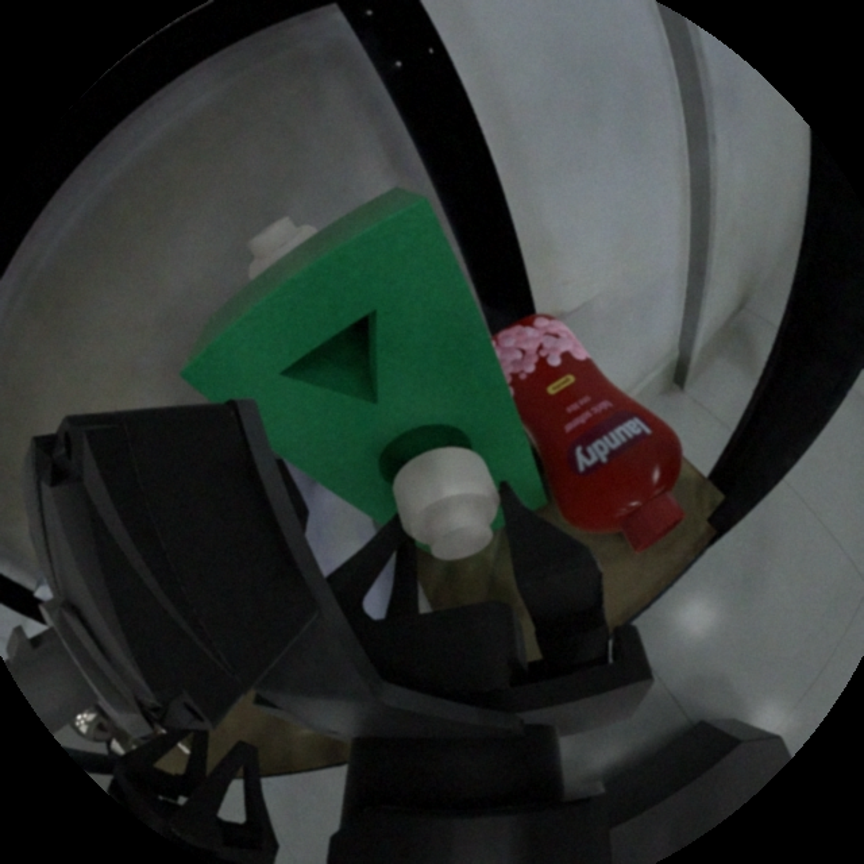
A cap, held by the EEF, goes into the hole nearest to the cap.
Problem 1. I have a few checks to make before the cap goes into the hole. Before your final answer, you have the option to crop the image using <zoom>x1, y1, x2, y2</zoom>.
<zoom>340, 410, 530, 600</zoom>
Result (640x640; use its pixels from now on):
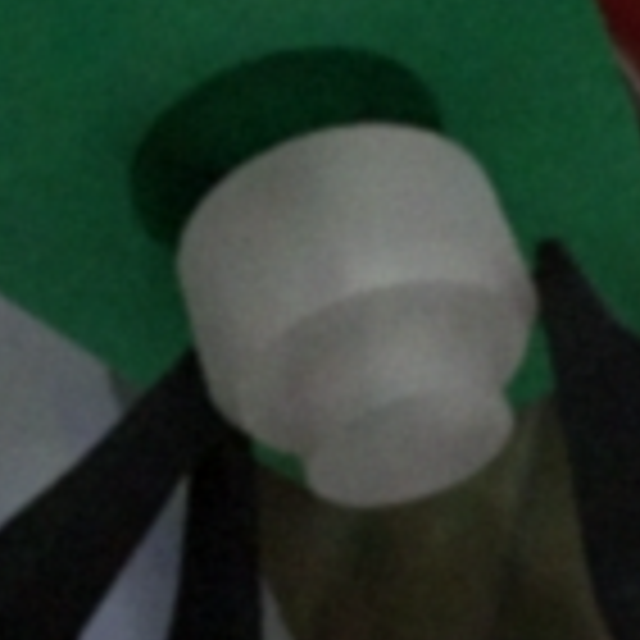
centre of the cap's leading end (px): x=340, y=247
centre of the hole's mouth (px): x=289, y=169
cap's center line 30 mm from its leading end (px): x=402, y=430
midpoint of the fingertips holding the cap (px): x=383, y=326
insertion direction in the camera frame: [-0.28, -0.70, 0.66]
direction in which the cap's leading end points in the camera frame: [-0.24, -0.65, 0.72]
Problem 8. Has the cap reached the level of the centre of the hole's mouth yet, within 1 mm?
no
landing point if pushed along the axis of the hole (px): x=315, y=181
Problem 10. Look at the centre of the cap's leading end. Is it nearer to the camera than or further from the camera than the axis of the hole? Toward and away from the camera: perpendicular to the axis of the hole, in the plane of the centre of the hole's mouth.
further
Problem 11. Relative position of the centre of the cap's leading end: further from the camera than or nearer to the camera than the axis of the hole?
further
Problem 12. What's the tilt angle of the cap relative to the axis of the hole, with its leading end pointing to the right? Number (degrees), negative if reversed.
2
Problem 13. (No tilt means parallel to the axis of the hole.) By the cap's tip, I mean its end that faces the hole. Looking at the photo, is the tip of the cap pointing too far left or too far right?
It's pointing too far right.
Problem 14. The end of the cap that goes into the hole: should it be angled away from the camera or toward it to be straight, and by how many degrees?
Toward the camera, 5°
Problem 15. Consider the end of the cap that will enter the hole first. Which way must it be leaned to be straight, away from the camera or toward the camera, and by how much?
Toward the camera, 5°
